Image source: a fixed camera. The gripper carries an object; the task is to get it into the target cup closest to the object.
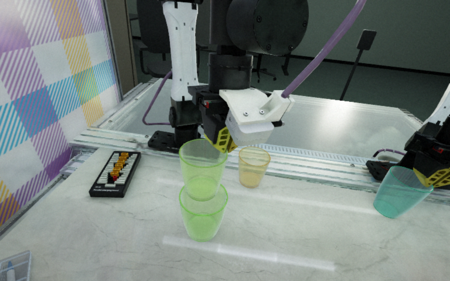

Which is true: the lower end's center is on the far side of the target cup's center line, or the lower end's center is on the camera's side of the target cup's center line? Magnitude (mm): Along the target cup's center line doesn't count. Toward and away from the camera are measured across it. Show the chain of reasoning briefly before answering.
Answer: Lower end at (201, 189), target cup at (203, 195)
Gap along the axis ≈ 8.7 mm
Pushed straight in, it lands at (201, 193)
Its miss has a component of 1.9 px away from the camera
Scale that way ≈ 0.45 px/mm
Offset = 1.9 / 0.45 = 4.2 mm
So: Far side, 4.2 mm
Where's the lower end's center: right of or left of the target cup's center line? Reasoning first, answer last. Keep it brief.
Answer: Lower end at (201, 189), target cup at (203, 195)
Gap along the axis ≈ 8.7 mm
Pushed straight in, it lands at (201, 193)
Its miss has a component of 2.1 px left
Scale that way ≈ 0.59 px/mm
Offset = 2.1 / 0.59 = 3.6 mm
So: Left
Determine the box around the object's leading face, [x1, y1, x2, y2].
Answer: [186, 178, 217, 201]
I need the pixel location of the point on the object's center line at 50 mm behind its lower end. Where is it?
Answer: (203, 166)
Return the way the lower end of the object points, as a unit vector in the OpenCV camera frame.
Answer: [-0.09, 0.84, 0.53]
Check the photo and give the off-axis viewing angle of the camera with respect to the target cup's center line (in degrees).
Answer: 42°
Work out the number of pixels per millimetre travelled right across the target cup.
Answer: 0.6
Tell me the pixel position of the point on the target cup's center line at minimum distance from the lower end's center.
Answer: (204, 191)
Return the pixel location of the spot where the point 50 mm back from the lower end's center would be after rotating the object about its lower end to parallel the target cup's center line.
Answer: (202, 167)
